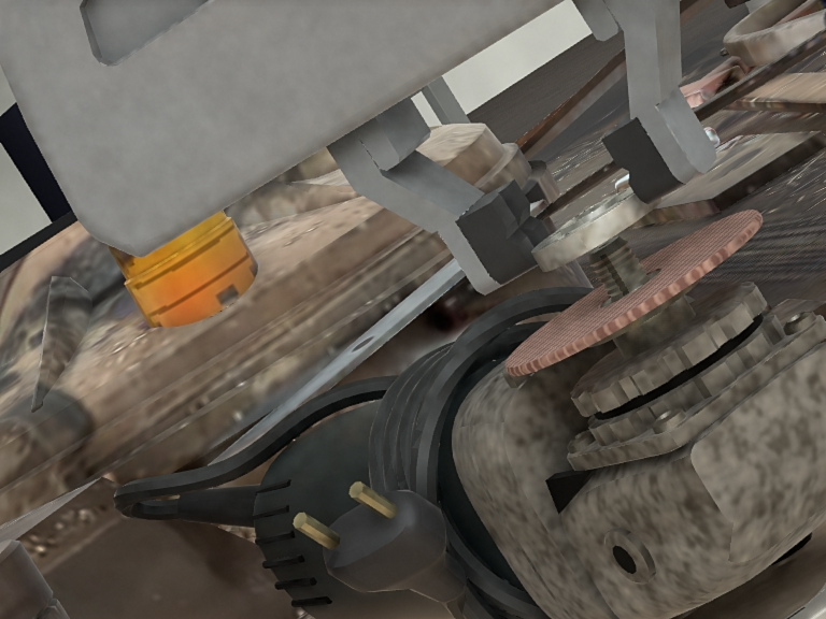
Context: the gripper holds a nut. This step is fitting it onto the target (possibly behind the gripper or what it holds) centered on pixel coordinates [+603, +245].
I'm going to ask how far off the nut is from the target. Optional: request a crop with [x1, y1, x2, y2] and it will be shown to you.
[490, 110, 700, 320]
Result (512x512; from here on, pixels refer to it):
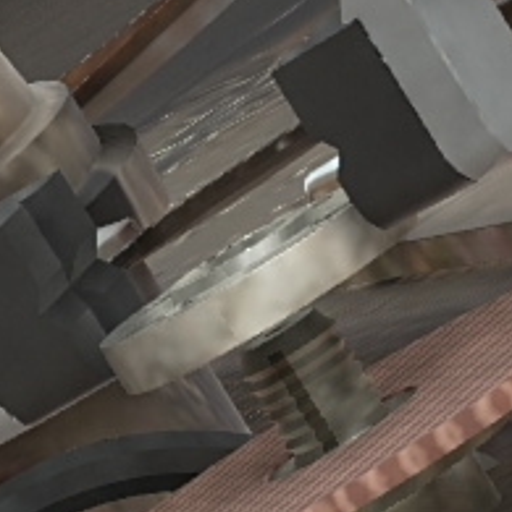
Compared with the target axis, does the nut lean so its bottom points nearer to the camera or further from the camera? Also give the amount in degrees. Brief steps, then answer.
If it were straight, the nut would be seen about 84° from end-on
It's seen about 85° from end-on
Its top leans 85 - 84 = 1° further from the camera, so its bottom points nearer to the camera
=> Nearer, 1°
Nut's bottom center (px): [273, 306]
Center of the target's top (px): [276, 329]
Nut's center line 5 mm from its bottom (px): [243, 258]
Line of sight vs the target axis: 84°
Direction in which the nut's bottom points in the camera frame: [0.53, 0.85, 0.08]
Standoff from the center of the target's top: 1.6 mm
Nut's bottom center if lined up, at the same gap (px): [266, 314]
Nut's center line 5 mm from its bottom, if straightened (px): [243, 258]
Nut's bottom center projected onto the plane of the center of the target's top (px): [282, 321]
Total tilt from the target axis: 0°
